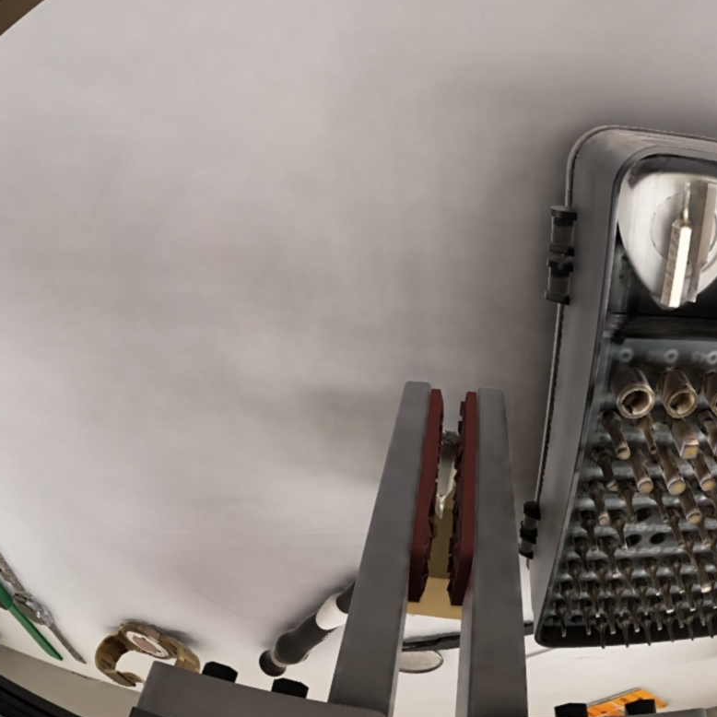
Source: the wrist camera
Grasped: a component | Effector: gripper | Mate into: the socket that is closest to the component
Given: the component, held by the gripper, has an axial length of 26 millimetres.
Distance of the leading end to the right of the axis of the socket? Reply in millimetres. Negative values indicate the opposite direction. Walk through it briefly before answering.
Leading end at (438, 514), socket at (428, 530)
Gap along the axis ≈ 5.4 mm
Pushed straight in, it lands at (438, 523)
Its miss has a component of 9.9 px to the right
Scale that way ≈ 3.94 px/mm
Offset = 9.9 / 3.94 = 2.5 mm
=> 2.5

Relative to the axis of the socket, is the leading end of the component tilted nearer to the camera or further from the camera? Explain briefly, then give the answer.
Leading end at (438, 514)
20 mm back along its center line: (446, 456)
If it were straight, that would be at (437, 472)
The difference has a component of 16.7 px further from the camera
At about 3.89 px/mm, that's 16.7 / 3.89 = 4.3 mm
Its tail end leans asin(4.3 / 20) = 12° that way, so its leading end points nearer to the camera
=> Nearer

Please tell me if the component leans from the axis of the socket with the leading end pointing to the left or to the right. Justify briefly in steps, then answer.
Leading end at (438, 514)
20 mm back along its center line: (446, 456)
If it were straight, that would be at (437, 472)
The difference has a component of 9.6 px to the right
At about 4.63 px/mm, that's 9.6 / 4.63 = 2.1 mm
Its tail end leans asin(2.1 / 20) = 6° that way, so its leading end points to the left
=> Left

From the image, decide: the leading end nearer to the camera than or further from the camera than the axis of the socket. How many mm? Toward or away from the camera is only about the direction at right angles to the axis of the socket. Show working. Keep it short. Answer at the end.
Leading end at (438, 514), socket at (428, 530)
Gap along the axis ≈ 5.4 mm
Pushed straight in, it lands at (438, 523)
Its miss has a component of 6.7 px further from the camera
Scale that way ≈ 3.51 px/mm
Offset = 6.7 / 3.51 = 1.9 mm
=> 1.9 mm further

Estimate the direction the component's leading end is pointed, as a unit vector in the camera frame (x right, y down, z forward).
[-0.07, 0.81, 0.58]

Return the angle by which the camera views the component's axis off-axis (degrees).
40

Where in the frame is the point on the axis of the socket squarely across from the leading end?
(428, 521)
